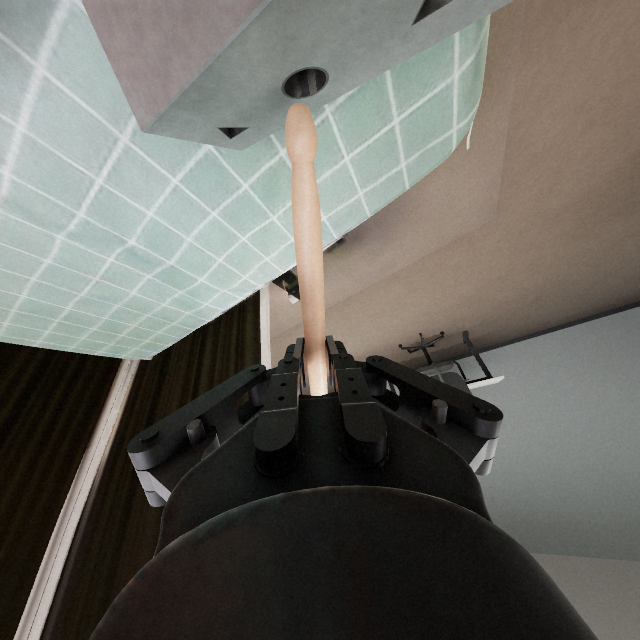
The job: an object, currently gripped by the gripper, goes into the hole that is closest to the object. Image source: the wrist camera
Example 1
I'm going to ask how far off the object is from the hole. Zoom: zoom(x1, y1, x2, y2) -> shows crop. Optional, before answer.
zoom(170, 10, 380, 220)
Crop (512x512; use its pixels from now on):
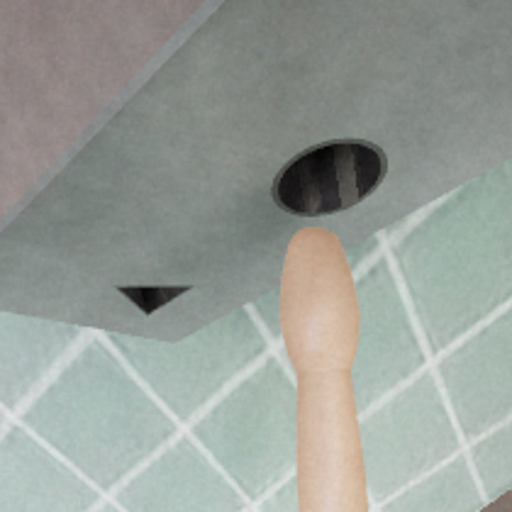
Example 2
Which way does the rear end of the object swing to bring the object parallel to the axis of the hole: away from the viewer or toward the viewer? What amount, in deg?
6° toward
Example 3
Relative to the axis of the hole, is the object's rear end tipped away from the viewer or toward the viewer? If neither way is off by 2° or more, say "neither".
Away
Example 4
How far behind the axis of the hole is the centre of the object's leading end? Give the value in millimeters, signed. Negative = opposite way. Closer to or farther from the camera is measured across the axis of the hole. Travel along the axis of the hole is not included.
-2.9
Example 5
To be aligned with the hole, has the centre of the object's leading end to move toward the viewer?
No
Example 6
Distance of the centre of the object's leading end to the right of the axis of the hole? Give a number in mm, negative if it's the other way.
-3.9
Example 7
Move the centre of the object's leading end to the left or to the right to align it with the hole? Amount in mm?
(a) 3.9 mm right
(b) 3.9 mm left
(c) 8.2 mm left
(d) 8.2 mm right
a
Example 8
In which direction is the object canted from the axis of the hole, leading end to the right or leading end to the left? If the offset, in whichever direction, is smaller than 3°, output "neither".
Right
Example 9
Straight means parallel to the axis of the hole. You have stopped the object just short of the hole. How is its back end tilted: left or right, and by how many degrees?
Left, 8°
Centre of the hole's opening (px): [329, 181]
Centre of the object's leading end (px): [313, 231]
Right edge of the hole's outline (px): [381, 166]
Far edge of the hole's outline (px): [333, 210]
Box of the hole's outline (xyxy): [277, 143, 381, 213]
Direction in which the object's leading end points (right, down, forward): [-0.04, -0.84, -0.55]
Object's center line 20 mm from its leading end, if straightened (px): [338, 378]
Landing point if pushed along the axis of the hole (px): [304, 177]
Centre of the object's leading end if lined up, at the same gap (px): [337, 234]
